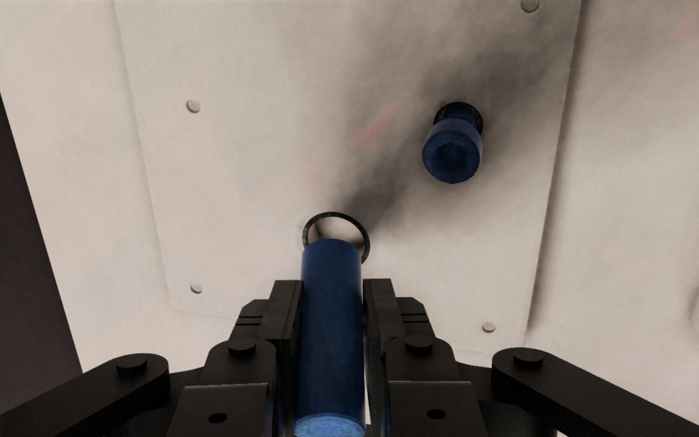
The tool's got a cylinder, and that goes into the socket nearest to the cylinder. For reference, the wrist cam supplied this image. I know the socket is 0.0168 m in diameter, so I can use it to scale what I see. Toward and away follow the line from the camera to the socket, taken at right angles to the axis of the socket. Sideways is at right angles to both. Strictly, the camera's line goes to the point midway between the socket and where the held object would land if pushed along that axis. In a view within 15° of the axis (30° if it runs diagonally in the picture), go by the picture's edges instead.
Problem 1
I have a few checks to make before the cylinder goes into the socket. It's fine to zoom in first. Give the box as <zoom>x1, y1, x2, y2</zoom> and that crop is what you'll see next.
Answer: <zoom>100, 77, 460, 437</zoom>
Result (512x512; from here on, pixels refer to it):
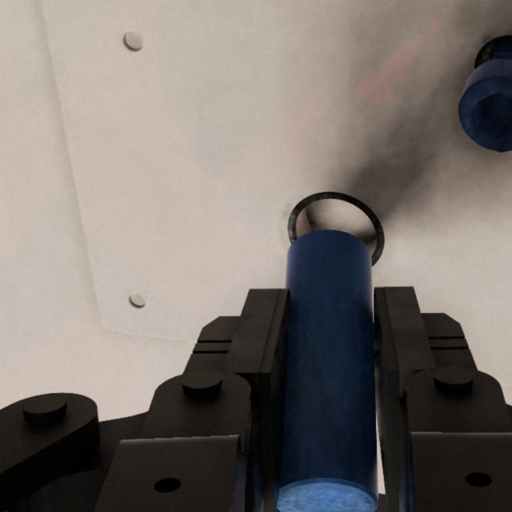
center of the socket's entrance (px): [335, 235]
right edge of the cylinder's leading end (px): [370, 263]
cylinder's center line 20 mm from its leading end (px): [328, 344]
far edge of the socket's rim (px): [322, 266]
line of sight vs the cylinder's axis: 50°
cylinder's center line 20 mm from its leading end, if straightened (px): [301, 319]
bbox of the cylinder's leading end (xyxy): [287, 227, 371, 282]
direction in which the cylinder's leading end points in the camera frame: [-0.01, -0.72, 0.69]
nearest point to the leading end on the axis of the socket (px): [323, 262]
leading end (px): [329, 255]
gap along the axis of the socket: 10 mm
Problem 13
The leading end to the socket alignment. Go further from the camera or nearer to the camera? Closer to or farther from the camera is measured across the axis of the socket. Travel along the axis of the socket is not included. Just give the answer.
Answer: further
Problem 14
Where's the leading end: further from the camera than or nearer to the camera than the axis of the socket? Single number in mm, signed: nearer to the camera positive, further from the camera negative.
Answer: 2
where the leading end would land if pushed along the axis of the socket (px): [341, 228]
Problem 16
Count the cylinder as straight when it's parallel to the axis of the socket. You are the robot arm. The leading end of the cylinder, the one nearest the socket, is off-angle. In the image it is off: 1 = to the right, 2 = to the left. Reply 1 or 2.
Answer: 2
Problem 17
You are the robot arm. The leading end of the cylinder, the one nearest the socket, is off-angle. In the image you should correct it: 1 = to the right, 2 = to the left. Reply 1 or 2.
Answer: 1
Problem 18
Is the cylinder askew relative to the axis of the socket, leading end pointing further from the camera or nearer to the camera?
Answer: nearer
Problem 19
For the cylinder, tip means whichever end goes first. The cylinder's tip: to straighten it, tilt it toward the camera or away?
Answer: Away, by 11°.
